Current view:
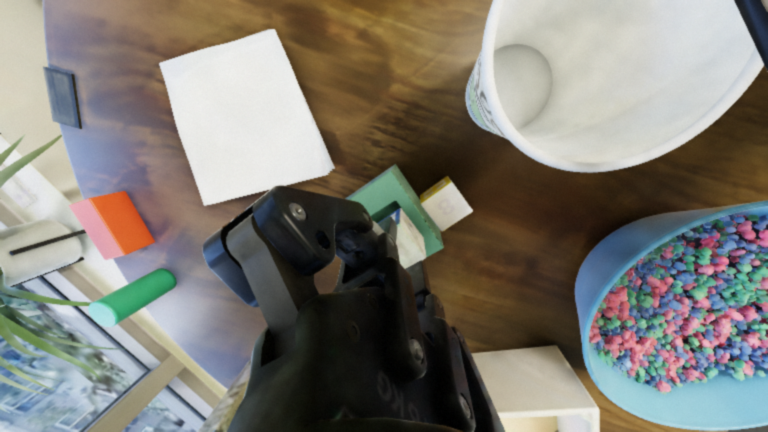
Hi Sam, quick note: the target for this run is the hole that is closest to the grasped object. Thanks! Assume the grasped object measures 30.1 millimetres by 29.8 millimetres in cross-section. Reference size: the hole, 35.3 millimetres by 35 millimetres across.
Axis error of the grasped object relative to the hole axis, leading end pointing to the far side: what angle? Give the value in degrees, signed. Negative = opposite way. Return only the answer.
-1

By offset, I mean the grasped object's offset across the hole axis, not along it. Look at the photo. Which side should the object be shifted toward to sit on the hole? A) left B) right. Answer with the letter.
A

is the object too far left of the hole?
no

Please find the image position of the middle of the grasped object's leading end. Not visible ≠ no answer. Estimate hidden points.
(396, 232)

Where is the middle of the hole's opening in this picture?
(389, 230)

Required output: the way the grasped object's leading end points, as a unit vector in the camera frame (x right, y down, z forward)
[0.09, -0.34, 0.94]
